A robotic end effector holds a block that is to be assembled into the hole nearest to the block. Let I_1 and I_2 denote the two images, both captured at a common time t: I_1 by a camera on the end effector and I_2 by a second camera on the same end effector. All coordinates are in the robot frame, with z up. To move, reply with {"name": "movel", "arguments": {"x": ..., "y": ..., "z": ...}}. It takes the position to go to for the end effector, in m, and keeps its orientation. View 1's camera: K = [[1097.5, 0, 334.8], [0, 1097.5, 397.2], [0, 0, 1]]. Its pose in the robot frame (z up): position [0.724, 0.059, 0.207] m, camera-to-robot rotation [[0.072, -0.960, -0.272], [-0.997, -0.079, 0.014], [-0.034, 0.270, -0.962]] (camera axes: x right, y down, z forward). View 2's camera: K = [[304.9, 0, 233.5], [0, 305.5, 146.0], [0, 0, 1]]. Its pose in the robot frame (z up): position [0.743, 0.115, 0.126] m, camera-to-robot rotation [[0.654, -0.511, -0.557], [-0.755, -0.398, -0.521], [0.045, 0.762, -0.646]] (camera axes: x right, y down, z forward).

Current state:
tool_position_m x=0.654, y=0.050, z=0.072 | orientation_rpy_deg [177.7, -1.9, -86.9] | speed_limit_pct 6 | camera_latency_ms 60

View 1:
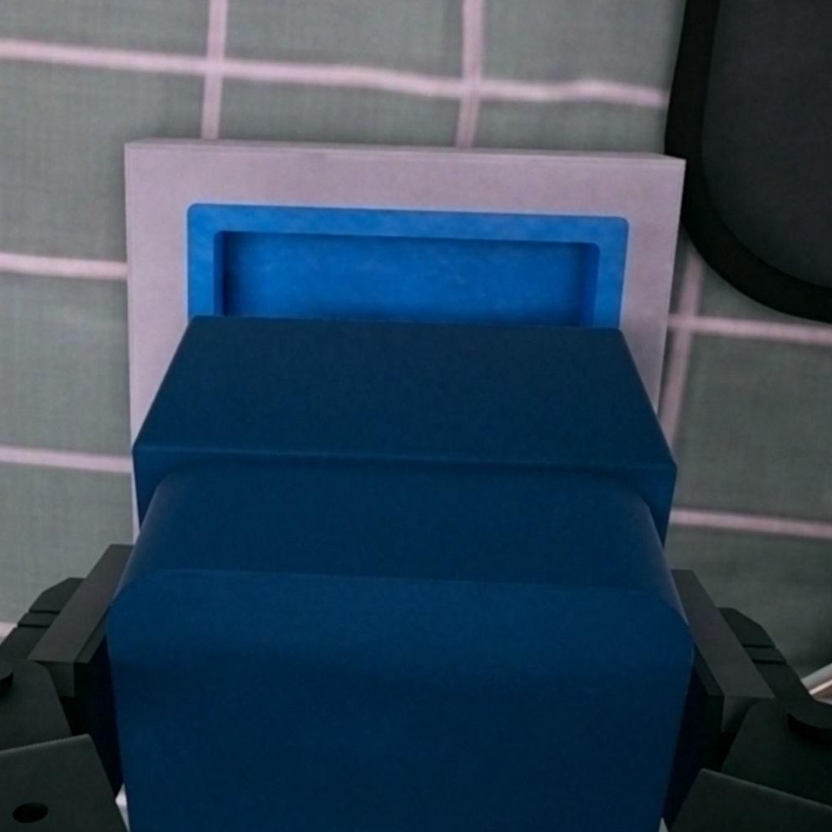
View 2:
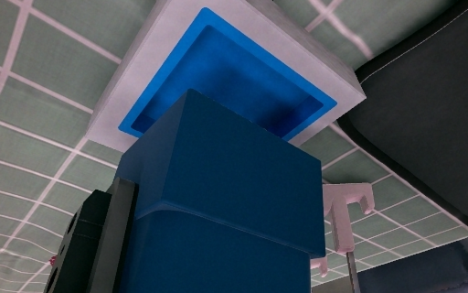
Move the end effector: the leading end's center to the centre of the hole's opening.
{"name": "movel", "arguments": {"x": 0.662, "y": 0.050, "z": 0.052}}
